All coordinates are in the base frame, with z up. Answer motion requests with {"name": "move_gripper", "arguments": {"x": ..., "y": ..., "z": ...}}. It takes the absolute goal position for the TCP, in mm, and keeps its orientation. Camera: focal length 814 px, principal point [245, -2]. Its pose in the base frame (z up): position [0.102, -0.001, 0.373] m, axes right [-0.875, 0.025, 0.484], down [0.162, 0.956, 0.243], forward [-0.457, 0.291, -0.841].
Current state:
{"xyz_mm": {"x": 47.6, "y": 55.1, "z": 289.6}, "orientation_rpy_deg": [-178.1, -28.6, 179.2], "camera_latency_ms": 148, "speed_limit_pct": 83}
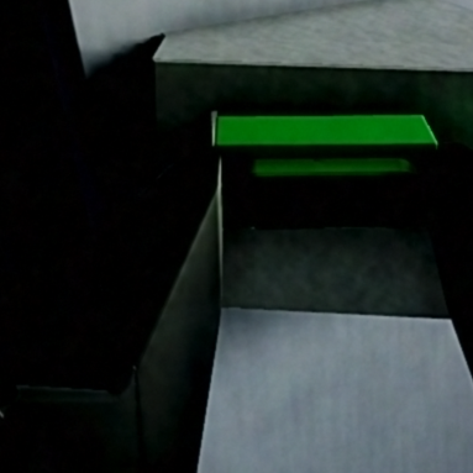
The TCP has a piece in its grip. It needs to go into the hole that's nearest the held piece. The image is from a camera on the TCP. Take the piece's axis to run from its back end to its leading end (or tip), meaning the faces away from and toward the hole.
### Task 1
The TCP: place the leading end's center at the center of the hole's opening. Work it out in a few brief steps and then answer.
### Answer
Now at {"x": 47.6, "y": 55.1, "z": 289.6}
Move by {"x": -3.8, "y": 5.8, "z": -5.1}
x: 47.6 - 3.8 = 43.8
y: 55.1 + 5.8 = 60.9
z: 289.6 - 5.1 = 284.5
Answer: {"name": "move_gripper", "arguments": {"x": 43.8, "y": 60.9, "z": 284.5}}

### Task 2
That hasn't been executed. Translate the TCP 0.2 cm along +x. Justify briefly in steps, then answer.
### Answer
Now at {"x": 47.6, "y": 55.1, "z": 289.6}
Move by {"x": 2.0, "y": 0.0, "z": 0.0}
x: 47.6 + 2.0 = 49.6
y: 55.1 + 0.0 = 55.1
z: 289.6 + 0.0 = 289.6
Answer: {"name": "move_gripper", "arguments": {"x": 49.6, "y": 55.1, "z": 289.6}}
